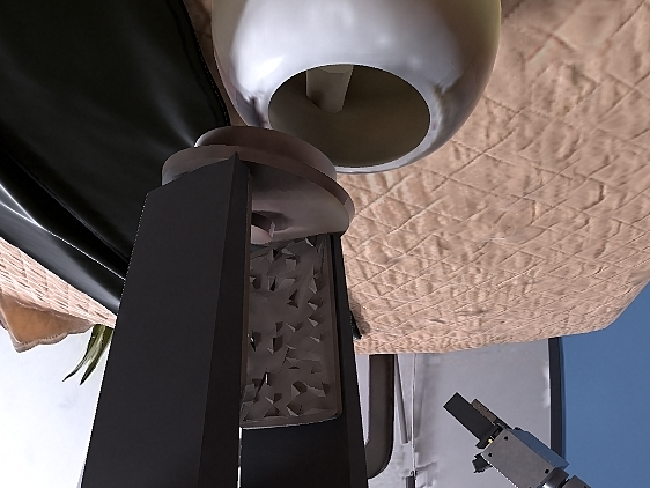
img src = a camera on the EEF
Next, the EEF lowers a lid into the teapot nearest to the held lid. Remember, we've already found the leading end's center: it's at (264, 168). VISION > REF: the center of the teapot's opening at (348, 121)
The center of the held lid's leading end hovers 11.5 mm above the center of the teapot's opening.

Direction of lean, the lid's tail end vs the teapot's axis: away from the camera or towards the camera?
Away
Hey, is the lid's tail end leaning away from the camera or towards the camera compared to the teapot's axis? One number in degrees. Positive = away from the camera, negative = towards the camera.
3
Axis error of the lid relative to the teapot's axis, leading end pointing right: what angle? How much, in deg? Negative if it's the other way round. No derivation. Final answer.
2
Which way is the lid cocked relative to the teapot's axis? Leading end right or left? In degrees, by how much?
Right, 2°
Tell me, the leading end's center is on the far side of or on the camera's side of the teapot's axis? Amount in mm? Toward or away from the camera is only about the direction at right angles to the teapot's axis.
Far side, 8.2 mm
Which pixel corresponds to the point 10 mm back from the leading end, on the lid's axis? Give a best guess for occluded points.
(255, 205)
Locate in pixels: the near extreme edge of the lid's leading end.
(265, 127)
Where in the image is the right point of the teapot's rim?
(427, 132)
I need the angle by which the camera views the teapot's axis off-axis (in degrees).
51°
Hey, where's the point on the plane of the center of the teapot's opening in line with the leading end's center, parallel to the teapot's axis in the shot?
(272, 131)
